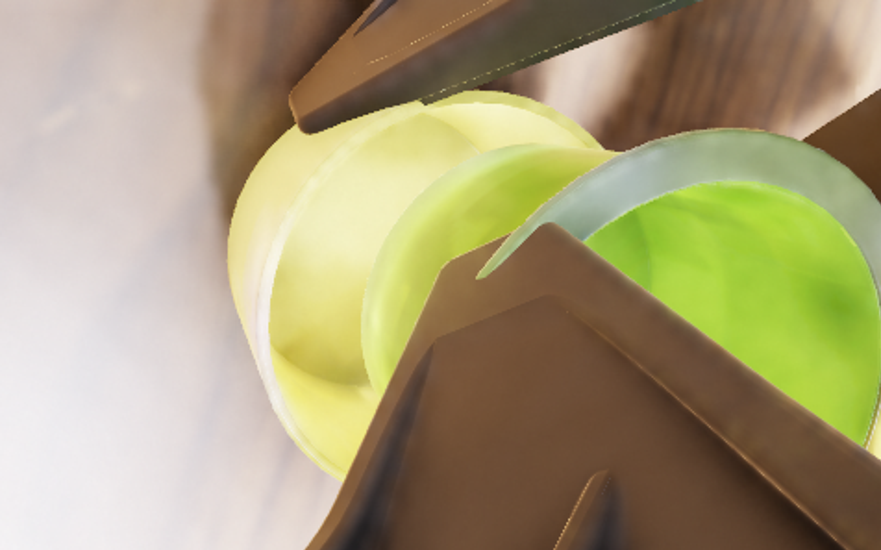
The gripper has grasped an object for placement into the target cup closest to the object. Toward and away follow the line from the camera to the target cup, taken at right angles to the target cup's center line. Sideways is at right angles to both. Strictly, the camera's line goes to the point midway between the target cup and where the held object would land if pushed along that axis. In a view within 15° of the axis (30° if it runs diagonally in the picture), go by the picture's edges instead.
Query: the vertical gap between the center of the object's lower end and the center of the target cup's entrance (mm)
6.9 mm
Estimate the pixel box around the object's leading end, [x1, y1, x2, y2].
[358, 141, 656, 457]
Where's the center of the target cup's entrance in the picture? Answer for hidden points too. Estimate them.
[467, 308]
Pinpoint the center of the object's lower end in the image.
[516, 306]
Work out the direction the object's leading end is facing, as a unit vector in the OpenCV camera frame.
[-0.50, -0.37, 0.78]
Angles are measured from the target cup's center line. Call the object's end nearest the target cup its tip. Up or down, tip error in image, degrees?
Up 2°
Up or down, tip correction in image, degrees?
Down 2°
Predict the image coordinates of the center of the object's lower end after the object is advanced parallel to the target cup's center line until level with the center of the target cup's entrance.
[489, 290]
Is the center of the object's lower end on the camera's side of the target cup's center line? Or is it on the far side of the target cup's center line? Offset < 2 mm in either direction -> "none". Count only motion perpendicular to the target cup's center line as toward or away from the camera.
none
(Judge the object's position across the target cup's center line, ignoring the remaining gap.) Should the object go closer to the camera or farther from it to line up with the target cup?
Closer
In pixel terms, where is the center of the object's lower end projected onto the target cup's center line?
[494, 326]
